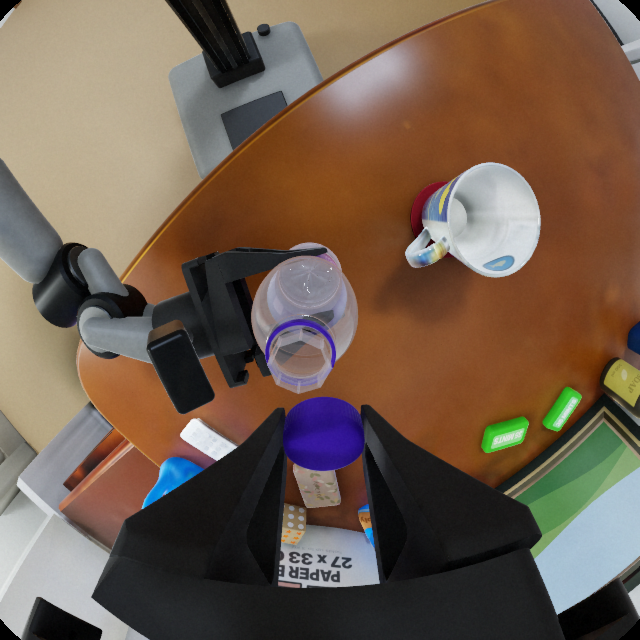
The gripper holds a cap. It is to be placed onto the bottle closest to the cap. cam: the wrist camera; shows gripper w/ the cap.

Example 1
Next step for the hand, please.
Tilt the cap's back end 5° nearer to the camera, pivoting on its leading end. Move the cap 9.6 mm to the left and 20.2 mm nearer to the camera. Then push it straight on.
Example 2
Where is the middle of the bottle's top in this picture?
x=299, y=367
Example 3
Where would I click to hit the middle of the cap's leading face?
x=323, y=426
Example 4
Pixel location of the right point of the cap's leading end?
x=361, y=426
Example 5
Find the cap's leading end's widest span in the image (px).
77
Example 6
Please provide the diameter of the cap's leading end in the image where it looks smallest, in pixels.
55
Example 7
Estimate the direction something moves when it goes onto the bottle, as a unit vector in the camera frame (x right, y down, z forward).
[-0.01, -0.33, 0.95]
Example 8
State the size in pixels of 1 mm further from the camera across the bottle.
2.3
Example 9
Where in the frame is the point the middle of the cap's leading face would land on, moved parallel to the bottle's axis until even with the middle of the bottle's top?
x=322, y=410
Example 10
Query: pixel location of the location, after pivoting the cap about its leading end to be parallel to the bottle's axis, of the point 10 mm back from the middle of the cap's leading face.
x=323, y=443
